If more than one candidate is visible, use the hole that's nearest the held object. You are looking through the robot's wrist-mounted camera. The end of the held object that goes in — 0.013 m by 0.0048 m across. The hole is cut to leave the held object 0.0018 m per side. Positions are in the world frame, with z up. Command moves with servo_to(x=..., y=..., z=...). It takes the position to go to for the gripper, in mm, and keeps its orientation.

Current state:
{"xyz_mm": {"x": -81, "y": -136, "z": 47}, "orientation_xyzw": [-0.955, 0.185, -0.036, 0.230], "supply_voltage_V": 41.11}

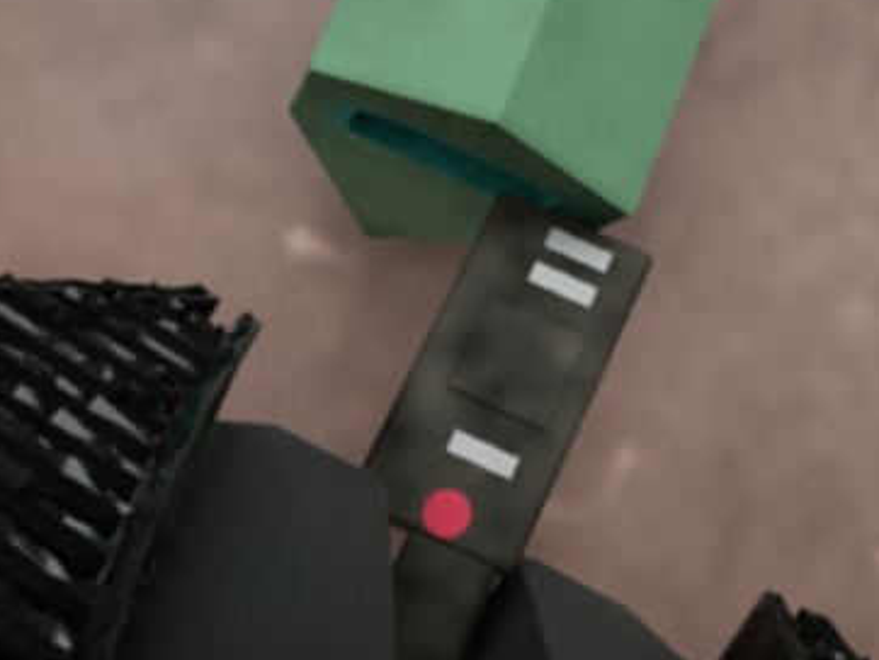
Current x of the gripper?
-81

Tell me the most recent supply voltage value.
41.11 V
